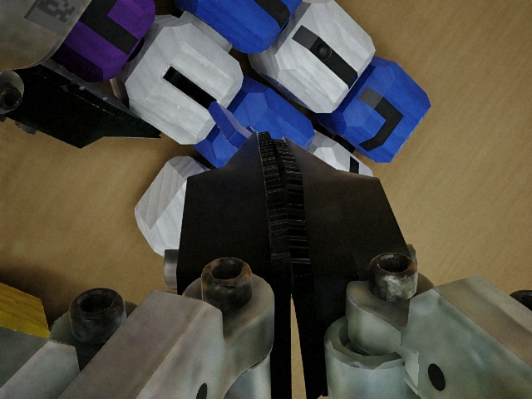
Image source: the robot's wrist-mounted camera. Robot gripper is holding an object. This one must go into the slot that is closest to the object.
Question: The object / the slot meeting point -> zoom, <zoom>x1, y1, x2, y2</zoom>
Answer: <zoom>130, 0, 280, 150</zoom>
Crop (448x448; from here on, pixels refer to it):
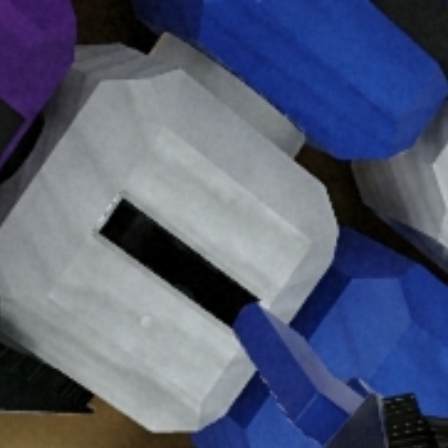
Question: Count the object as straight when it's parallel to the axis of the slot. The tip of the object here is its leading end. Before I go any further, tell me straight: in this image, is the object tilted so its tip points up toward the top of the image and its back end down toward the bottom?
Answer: Yes
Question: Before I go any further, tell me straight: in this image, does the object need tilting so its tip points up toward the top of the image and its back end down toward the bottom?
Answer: No
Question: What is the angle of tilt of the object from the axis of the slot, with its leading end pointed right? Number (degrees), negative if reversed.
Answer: 8
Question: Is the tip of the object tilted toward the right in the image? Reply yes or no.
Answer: yes
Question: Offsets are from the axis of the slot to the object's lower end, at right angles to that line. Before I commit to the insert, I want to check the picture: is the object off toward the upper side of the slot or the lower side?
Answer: It's off toward the lower side in the picture.
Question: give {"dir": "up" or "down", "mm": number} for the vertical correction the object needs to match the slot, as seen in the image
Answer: {"dir": "up", "mm": 1.2}
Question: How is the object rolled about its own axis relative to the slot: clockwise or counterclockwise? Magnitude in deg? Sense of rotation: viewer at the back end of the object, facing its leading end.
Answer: 0°
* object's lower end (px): [308, 358]
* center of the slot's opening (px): [183, 268]
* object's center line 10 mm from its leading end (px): [341, 404]
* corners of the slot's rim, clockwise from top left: [124, 198], [262, 300], [238, 334], [99, 234]
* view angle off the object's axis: 25°
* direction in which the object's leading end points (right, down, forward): [-0.29, -0.45, 0.84]
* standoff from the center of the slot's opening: 27.7 mm
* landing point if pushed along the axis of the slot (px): [194, 279]
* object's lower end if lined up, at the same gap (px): [297, 346]
